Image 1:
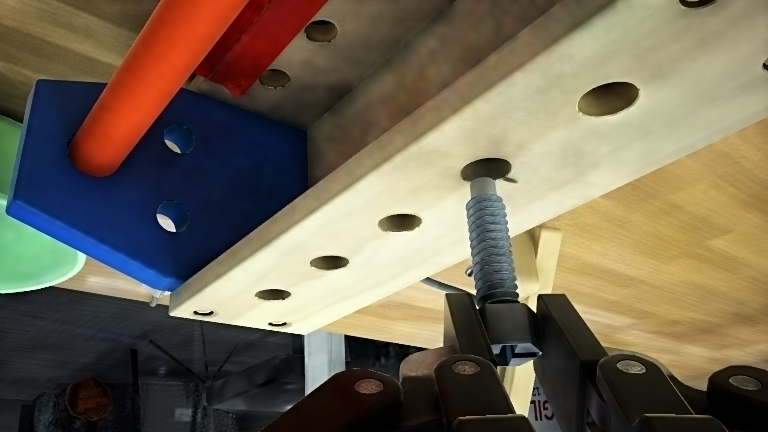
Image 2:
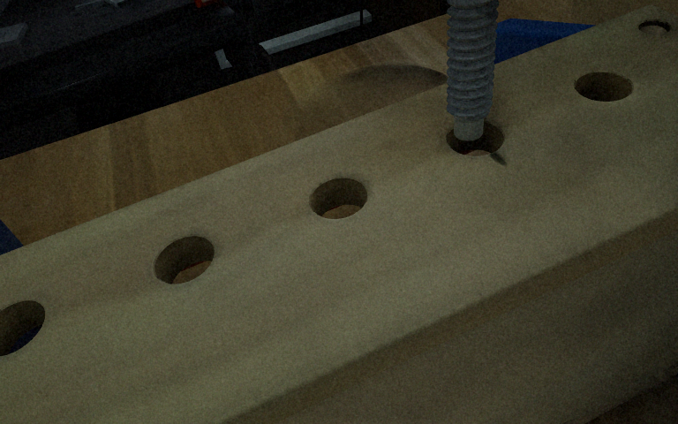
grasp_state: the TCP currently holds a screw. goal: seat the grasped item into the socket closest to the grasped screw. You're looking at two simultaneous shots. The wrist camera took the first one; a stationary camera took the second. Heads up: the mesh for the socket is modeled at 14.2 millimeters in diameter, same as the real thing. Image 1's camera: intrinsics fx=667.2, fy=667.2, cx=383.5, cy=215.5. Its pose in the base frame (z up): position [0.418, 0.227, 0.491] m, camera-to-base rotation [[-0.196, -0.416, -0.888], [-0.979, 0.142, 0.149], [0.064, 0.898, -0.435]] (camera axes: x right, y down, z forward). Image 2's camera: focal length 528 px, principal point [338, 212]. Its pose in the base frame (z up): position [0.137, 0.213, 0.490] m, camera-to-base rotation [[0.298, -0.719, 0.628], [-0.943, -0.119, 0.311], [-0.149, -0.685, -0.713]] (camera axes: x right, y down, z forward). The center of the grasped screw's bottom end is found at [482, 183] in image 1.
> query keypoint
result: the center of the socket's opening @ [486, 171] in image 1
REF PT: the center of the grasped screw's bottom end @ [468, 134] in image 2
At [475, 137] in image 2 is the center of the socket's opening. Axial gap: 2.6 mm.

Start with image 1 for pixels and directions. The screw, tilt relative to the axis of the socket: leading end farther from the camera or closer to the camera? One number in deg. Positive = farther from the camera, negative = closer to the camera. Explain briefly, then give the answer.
If it were straight, the screw would be seen about 62° from end-on
It's seen about 57° from end-on
Its back end leans 62 - 57 = 5° closer to the camera, so its leading end points farther from the camera
So: +5
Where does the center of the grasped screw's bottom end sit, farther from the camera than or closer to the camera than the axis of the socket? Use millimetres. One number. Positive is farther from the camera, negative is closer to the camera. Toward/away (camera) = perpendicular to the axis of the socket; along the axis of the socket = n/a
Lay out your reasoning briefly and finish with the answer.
Image 1: leading end at [482, 183], socket at [486, 171]
Image 2: leading end at [468, 134], socket at [475, 137]
Let g be the gap along the axis, d the offset away from image 1's camera, and s the offset to the right in image 1
s ≈ -1.6 mm
In image 1 it looks 3.3 mm out along the axis: 0.88 g + 0.48 d = 3.3
In image 2 it looks 0.8 mm out along the axis: 0.78 g - 0.63 d - 0.06 s = 0.8
Solving: g = 2.6 mm, d = 2.1 mm
So: +2.1
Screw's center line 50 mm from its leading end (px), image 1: [504, 350]
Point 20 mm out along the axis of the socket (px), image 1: [495, 235]
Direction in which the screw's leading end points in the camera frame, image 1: [-0.03, -0.85, 0.52]
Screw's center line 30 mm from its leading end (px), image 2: [472, 19]
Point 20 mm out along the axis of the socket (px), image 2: [478, 71]
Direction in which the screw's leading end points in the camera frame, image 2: [0.13, 0.75, 0.64]
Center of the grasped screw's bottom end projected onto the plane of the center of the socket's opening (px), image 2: [467, 142]
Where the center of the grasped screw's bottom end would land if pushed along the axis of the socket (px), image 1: [481, 175]
